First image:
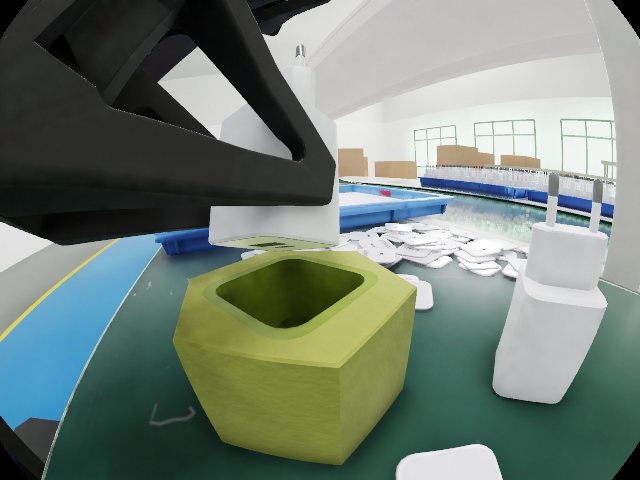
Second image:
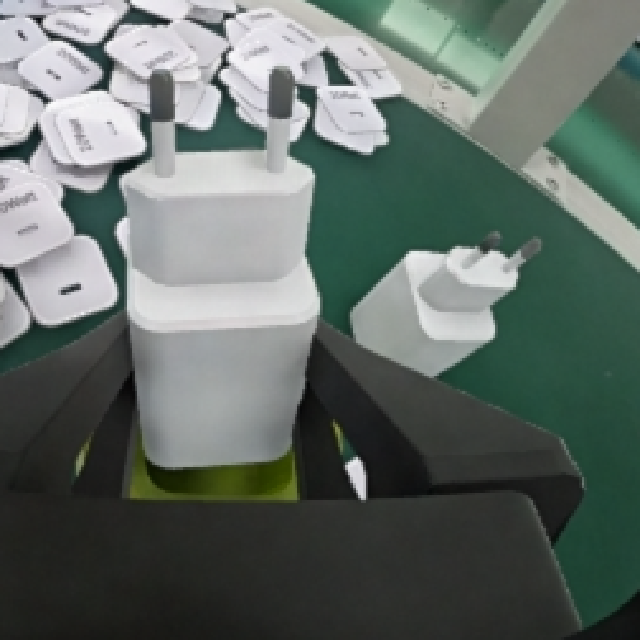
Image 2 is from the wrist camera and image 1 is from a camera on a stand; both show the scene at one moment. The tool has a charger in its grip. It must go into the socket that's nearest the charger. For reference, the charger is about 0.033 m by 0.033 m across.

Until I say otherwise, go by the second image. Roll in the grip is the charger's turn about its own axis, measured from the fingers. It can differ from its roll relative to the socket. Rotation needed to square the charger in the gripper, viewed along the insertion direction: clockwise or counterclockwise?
Clockwise
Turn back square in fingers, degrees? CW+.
+6°
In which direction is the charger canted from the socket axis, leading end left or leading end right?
right
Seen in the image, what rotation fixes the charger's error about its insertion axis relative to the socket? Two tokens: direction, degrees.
clockwise 2
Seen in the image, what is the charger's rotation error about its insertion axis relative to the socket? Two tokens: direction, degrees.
anticlockwise 2
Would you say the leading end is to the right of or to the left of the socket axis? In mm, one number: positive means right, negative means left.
-5.2
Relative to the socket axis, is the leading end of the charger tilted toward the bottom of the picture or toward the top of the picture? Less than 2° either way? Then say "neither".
down
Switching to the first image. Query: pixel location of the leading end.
(273, 245)
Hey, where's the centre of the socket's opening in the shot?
(288, 284)
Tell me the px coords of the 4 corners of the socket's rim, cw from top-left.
(207, 289), (290, 256), (372, 276), (285, 335)
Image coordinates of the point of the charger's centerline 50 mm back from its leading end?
(280, 109)
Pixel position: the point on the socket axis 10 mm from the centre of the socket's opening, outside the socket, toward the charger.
(285, 254)
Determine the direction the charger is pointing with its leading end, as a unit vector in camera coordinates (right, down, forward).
[0.00, 0.99, -0.13]
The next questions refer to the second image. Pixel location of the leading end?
(213, 406)
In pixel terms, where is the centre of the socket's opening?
(220, 421)
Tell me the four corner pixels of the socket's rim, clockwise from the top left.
(149, 345), (286, 358), (293, 496), (144, 491)
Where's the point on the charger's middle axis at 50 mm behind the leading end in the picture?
(219, 232)
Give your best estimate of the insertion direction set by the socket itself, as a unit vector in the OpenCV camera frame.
[-0.19, 0.41, 0.89]
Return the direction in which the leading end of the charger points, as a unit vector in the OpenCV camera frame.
[0.03, 0.71, 0.71]
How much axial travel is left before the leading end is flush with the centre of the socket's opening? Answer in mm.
11.9 mm
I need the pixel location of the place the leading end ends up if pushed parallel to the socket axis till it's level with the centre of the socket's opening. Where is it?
(201, 420)
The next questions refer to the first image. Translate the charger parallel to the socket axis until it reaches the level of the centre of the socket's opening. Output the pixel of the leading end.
(277, 280)
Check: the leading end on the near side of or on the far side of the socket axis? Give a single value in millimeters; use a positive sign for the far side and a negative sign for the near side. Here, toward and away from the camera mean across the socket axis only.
3.9
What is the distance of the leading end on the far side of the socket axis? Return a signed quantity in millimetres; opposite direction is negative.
3.9
